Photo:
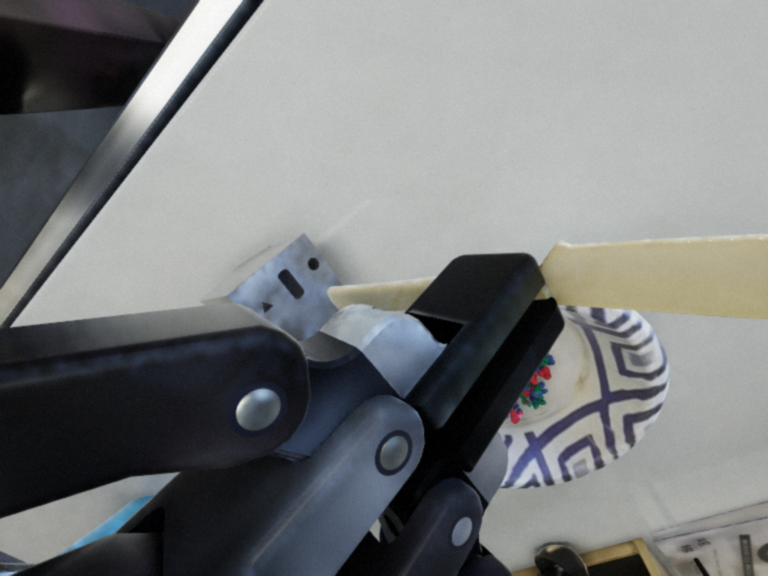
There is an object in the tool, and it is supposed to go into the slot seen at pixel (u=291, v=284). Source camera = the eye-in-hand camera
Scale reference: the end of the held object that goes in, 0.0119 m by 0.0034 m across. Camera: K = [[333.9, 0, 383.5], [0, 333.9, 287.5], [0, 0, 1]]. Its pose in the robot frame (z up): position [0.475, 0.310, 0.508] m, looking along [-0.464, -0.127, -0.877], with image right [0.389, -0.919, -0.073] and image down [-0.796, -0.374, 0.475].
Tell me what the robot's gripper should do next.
Shift the object 9.0 mm up in the image and 3.8 mm toward the camera. Then guide it straight in.
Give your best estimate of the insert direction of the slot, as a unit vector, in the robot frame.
[-0.66, 0.49, -0.57]
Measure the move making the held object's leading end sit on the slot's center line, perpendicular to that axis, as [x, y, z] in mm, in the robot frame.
[6.4, 7.2, -1.3]
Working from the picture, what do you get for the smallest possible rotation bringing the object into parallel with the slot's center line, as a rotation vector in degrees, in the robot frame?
[1, 1, 1]
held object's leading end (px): (333,300)
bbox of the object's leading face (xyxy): [325, 289, 341, 310]
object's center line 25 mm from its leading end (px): (373,298)
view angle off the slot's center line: 27°
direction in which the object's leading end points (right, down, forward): [-0.66, 0.05, 0.75]
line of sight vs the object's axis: 33°
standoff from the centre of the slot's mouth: 25.7 mm
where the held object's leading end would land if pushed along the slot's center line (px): (302,303)
